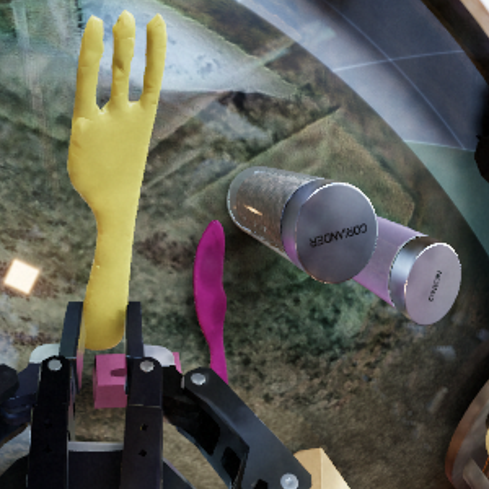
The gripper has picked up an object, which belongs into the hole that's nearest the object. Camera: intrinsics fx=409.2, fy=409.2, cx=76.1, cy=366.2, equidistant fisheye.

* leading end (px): (99, 348)
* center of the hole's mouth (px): (130, 372)
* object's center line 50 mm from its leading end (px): (103, 292)
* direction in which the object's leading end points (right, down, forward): [0.01, 0.42, 0.91]
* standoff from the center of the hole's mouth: 20.1 mm
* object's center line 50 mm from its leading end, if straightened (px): (105, 289)
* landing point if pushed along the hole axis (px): (97, 366)

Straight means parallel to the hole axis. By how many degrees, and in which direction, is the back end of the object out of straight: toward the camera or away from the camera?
2°, toward the camera

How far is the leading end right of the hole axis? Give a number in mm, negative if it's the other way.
-19.2

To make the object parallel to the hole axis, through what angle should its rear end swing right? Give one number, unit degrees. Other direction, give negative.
0
